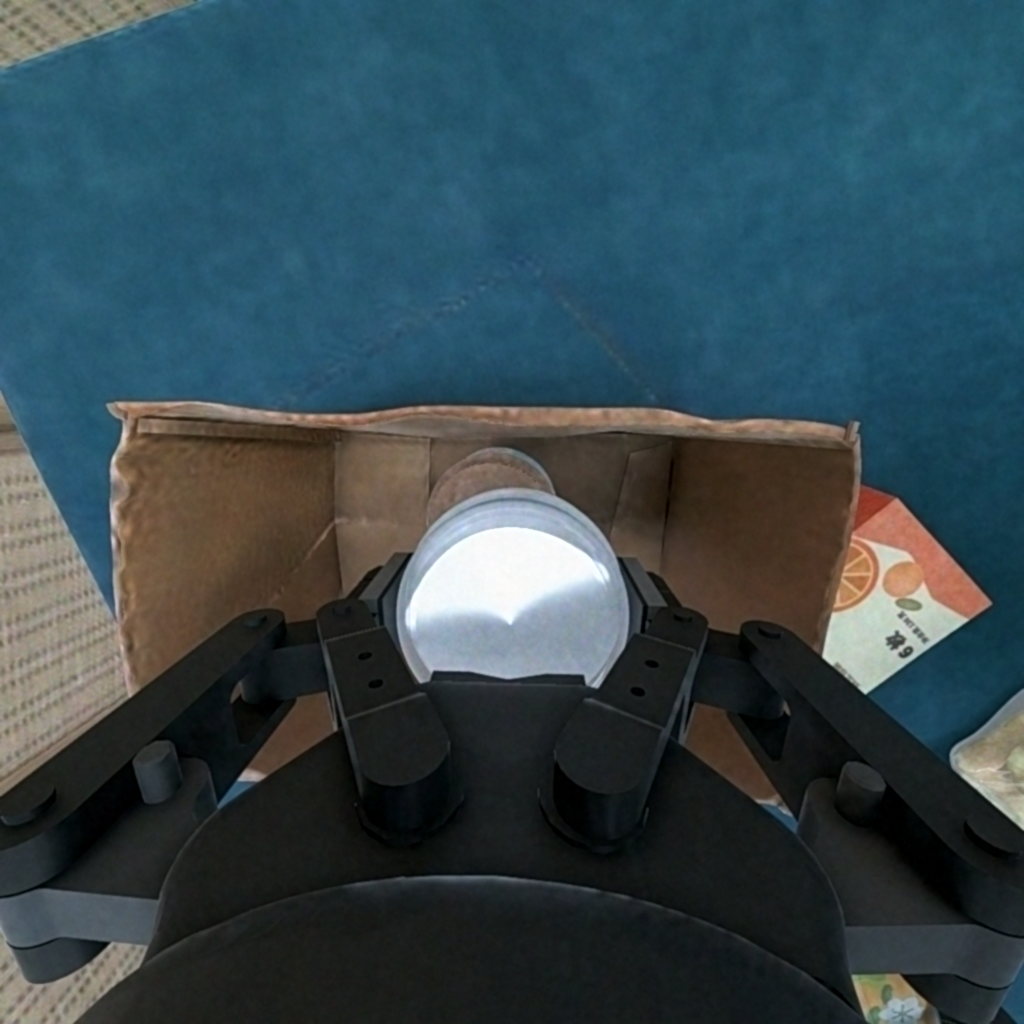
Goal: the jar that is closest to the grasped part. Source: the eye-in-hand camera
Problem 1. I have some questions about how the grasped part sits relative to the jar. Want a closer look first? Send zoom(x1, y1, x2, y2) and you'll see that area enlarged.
zoom(290, 390, 650, 750)
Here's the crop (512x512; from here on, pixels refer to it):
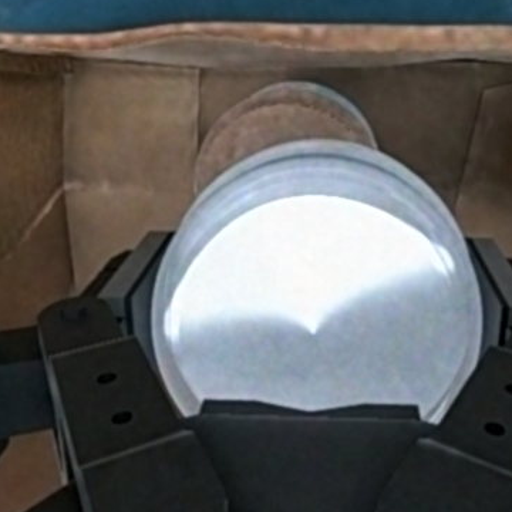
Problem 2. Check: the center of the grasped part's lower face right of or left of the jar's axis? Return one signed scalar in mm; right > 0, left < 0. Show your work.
Leading end at [319, 280], jar at [285, 195]
Gap along the axis ≈ 57.4 mm
Pushed straight on, it lands at [324, 217]
Its miss has a component of 42.3 px right
Scale that way ≈ 2.94 px/mm
Offset = 42.3 / 2.94 = 14.4 mm
So: 14.4
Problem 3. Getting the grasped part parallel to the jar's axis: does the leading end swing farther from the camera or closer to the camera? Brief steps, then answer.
If it were straight, the grasped part would be seen about 22° from end-on
It's seen about 15° from end-on
Its rear end leans 22 - 15 = 7° closer to the camera, so its leading end points farther from the camera
So: closer
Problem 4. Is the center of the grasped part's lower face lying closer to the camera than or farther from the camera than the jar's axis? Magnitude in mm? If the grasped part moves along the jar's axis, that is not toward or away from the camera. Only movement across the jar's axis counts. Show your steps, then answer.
Leading end at [319, 280], jar at [285, 195]
Gap along the axis ≈ 57.4 mm
Pushed straight on, it lands at [324, 217]
Its miss has a component of 13.5 px farther from the camera
Scale that way ≈ 2.84 px/mm
Offset = 13.5 / 2.84 = 4.8 mm
So: 4.8 mm farther
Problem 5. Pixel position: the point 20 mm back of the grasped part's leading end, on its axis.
[317, 305]
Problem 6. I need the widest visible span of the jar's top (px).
181
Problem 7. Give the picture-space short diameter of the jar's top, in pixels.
173
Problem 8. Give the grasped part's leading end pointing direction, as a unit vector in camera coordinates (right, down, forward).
[0.03, -0.09, 0.99]
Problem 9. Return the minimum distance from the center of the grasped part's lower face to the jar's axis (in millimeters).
15.1
